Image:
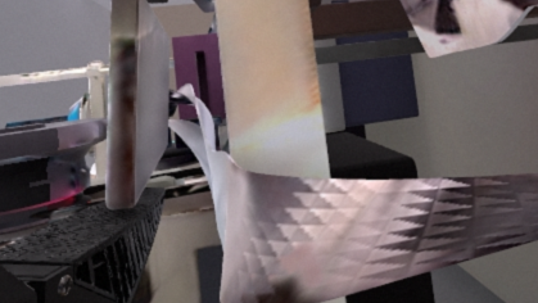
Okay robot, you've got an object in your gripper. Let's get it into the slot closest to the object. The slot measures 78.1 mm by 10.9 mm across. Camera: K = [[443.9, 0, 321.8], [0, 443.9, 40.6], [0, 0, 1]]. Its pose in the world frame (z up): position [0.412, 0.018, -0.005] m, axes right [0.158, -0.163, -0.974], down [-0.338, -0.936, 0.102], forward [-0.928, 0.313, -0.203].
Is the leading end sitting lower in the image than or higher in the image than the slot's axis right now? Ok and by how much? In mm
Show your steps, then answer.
Leading end at (162, 91), slot at (202, 85)
Gap along the axis ≈ 192.6 mm
Pushed straight in, it lands at (189, 90)
Its miss has a component of 5.8 px down in the image
Scale that way ≈ 0.89 px/mm
Offset = 5.8 / 0.89 = 6.5 mm
So: lower, 6.5 mm
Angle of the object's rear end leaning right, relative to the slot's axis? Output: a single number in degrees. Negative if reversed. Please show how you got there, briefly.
Leading end at (162, 91)
50 mm back along its center line: (155, 92)
If it were straight, that would be at (148, 91)
The difference has a component of 6.8 px right
At about 1.78 px/mm, that's 6.8 / 1.78 = 3.8 mm
Its rear end leans asin(3.8 / 50) = 4° that way, so its leading end points left
So: 4
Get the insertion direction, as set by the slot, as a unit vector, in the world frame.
[-0.97, 0.24, 0.00]
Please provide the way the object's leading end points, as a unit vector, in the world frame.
[-0.97, 0.25, 0.08]
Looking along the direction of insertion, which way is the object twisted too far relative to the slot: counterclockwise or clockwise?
clockwise
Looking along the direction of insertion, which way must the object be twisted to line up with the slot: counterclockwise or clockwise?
counterclockwise
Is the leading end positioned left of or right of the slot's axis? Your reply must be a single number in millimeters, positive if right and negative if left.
-14.1
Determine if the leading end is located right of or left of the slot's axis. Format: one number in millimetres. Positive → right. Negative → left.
-14.1
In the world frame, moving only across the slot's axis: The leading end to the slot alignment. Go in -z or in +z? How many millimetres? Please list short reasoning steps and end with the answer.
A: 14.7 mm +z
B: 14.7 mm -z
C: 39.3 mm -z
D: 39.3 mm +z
Move right ≈ 14.1 mm, along [-0.03, -0.12, -0.99]
Move down in the image ≈ -6.5 mm, along [-0.23, -0.96, 0.12]
z: 14.1 × -0.99 + -6.5 × 0.12 = -14.7 mm
So: B
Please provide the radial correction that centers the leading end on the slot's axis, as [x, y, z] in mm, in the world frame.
[1.1, 4.6, -14.8]
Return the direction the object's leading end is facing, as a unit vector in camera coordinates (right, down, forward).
[-0.27, 0.10, 0.96]
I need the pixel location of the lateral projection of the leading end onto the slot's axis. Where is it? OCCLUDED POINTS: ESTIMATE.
(183, 82)
